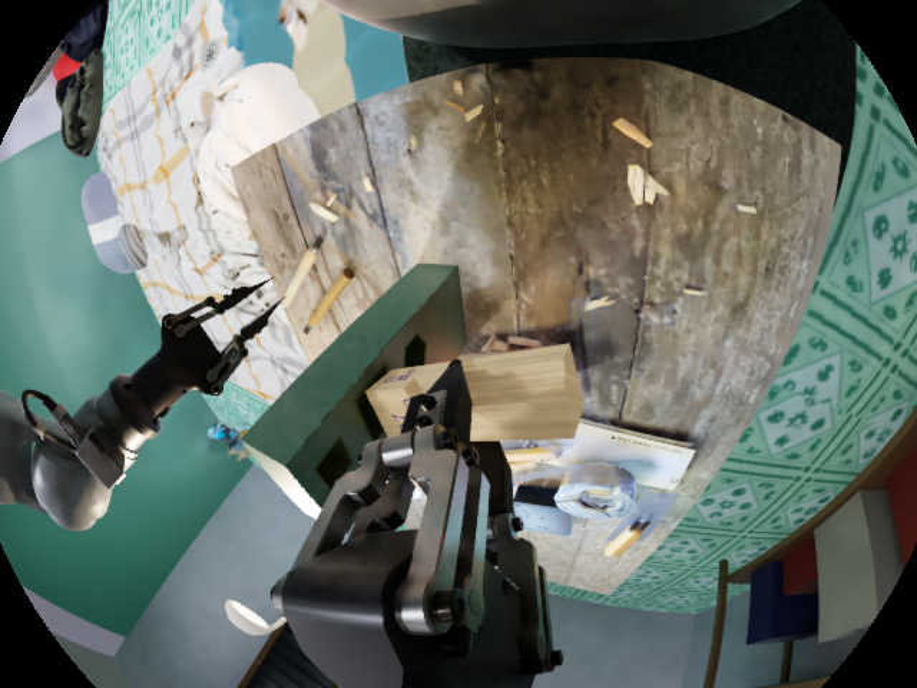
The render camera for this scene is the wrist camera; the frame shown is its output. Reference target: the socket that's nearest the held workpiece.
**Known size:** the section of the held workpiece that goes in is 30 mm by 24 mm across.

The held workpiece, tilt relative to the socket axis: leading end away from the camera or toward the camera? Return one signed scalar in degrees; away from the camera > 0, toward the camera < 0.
17

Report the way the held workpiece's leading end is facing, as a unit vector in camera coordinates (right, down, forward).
[-0.83, 0.15, 0.54]

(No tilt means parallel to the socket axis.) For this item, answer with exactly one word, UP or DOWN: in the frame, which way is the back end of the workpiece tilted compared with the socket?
UP

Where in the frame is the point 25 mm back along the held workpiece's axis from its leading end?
(425, 402)

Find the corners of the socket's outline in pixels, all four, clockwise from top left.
(385, 365), (398, 408), (374, 443), (355, 401)

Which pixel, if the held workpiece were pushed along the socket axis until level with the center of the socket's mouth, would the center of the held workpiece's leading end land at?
(379, 400)

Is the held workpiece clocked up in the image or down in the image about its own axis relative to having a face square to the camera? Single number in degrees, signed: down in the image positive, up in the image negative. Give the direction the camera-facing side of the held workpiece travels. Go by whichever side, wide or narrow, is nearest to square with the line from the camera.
30

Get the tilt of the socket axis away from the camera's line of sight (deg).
58

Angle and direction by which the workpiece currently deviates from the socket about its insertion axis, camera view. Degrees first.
12° clockwise

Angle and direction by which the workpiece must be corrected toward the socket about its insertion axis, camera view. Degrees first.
12° counterclockwise

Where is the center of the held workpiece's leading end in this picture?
(390, 403)

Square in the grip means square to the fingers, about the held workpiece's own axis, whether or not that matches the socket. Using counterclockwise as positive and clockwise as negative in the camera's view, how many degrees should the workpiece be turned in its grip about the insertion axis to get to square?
+11°

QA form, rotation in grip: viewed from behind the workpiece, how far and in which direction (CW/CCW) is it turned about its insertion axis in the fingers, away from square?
11° CW

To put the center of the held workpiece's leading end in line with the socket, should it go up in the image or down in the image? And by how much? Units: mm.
2 mm down

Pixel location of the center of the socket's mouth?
(379, 405)

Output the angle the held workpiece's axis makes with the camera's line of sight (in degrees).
45

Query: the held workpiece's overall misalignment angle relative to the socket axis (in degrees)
21
